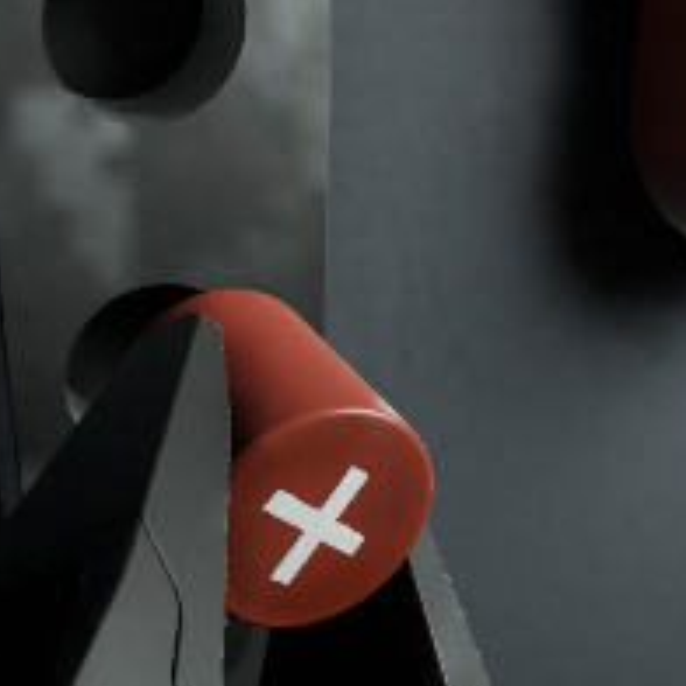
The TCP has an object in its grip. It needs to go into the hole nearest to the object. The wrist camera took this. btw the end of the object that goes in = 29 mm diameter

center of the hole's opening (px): [158, 374]
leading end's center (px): [215, 388]
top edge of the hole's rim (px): [154, 284]
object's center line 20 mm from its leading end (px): [279, 467]
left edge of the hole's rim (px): [63, 389]
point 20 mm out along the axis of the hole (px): [199, 434]
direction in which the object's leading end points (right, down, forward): [-0.42, -0.32, 0.85]
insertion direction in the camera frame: [-0.38, -0.28, 0.88]
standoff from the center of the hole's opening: 25 mm
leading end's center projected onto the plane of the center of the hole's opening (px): [162, 318]

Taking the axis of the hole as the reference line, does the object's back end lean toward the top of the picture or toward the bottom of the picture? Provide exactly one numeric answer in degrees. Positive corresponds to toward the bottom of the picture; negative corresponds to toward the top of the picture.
3

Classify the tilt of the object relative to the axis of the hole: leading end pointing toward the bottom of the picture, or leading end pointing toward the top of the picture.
up

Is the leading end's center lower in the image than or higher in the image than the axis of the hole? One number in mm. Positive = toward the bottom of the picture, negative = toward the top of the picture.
-9

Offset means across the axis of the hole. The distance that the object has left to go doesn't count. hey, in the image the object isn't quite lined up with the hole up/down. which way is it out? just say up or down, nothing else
up

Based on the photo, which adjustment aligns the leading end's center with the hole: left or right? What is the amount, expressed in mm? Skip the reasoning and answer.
1 mm left
